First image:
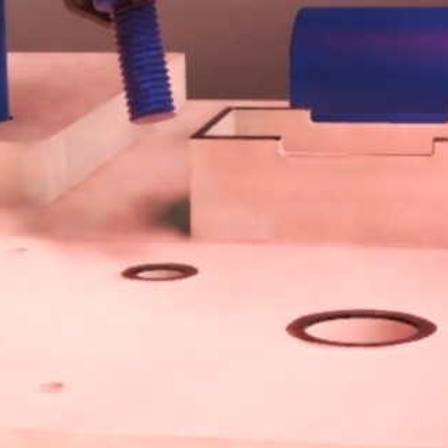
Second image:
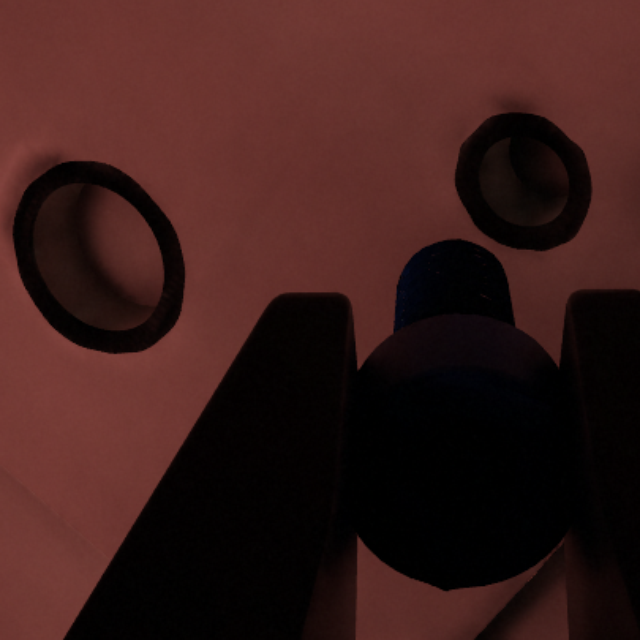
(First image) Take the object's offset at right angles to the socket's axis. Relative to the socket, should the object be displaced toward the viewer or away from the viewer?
Toward the viewer
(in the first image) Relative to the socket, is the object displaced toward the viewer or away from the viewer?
Away from the viewer
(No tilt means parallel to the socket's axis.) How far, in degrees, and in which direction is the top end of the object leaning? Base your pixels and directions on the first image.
9° to the left
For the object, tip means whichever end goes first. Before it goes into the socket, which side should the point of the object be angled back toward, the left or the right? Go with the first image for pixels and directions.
It should be angled back toward the left.
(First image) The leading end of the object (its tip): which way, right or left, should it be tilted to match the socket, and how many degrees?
Left, 9°
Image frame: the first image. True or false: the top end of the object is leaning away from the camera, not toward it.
True
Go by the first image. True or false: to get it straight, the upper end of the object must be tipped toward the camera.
True
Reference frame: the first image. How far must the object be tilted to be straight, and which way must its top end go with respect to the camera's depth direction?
19 degrees, top end toward the camera
